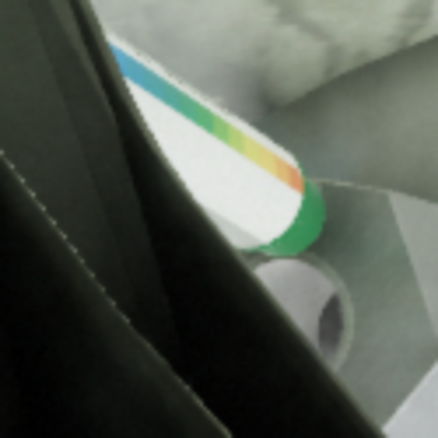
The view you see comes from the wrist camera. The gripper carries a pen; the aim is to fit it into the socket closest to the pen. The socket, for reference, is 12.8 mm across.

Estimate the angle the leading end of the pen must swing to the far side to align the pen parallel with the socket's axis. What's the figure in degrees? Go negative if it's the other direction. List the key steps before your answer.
Leading end at (287, 217)
20 mm back along its center line: (192, 155)
If it were straight, that would be at (197, 195)
The difference has a component of 13.8 px to the far side
At about 9.35 px/mm, that's 13.8 / 9.35 = 1.5 mm
Its tail end leans asin(1.5 / 20) = 4° that way, so its leading end points to the near side
Answer: +4
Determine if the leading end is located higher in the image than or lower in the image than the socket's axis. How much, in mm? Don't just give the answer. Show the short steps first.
Leading end at (287, 217), socket at (284, 321)
Gap along the axis ≈ 2.3 mm
Pushed straight in, it lands at (297, 219)
Its miss has a component of 102.5 px toward the top of the picture
Scale that way ≈ 9.69 px/mm
Offset = 102.5 / 9.69 = 10.6 mm
Answer: Higher, 10.6 mm
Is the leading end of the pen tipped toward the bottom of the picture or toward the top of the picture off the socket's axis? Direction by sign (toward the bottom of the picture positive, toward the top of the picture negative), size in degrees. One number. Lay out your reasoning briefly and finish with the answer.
Leading end at (287, 217)
20 mm back along its center line: (192, 155)
If it were straight, that would be at (197, 195)
The difference has a component of 37.9 px toward the top of the picture
At about 10.53 px/mm, that's 37.9 / 10.53 = 3.6 mm
Its tail end leans asin(3.6 / 20) = 10° that way, so its leading end points toward the bottom of the picture
Answer: +10
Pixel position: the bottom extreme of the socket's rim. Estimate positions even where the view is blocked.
(274, 383)
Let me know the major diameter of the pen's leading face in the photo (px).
86 px
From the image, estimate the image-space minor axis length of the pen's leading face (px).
74 px
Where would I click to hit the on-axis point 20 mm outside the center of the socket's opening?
(195, 308)
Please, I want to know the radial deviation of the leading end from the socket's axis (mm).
10.6 mm
